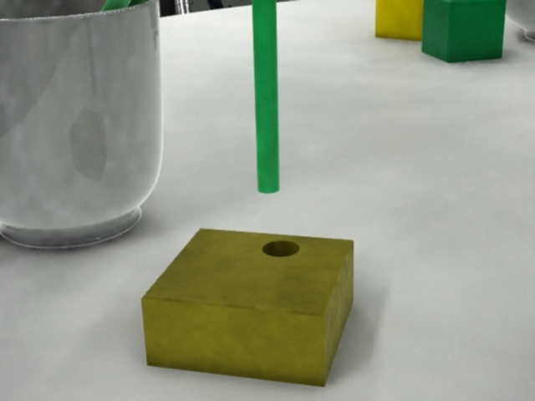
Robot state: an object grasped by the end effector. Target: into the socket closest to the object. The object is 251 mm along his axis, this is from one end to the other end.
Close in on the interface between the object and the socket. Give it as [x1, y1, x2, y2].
[190, 80, 410, 300]
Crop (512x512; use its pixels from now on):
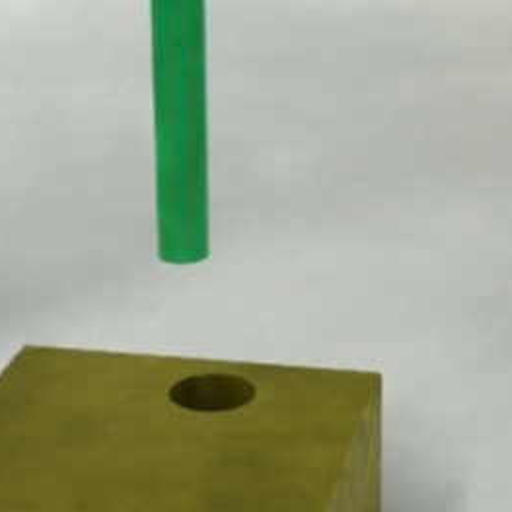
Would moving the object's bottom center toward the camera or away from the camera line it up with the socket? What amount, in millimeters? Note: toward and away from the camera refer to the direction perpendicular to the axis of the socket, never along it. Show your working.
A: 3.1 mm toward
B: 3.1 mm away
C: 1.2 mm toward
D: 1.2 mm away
Bottom at (183, 254), socket at (212, 392)
Gap along the axis ≈ 20.4 mm
Pushed straight in, it lands at (187, 384)
Its miss has a component of 8.6 px away from the camera
Scale that way ≈ 2.81 px/mm
Offset = 8.6 / 2.81 = 3.1 mm
Answer: A
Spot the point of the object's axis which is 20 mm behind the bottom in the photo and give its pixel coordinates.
(180, 119)
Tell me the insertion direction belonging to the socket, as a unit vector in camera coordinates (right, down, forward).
[0.03, 0.93, 0.36]
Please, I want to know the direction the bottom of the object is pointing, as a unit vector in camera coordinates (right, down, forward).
[0.03, 0.93, 0.37]
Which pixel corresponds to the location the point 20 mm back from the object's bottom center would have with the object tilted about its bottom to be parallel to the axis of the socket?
(180, 119)
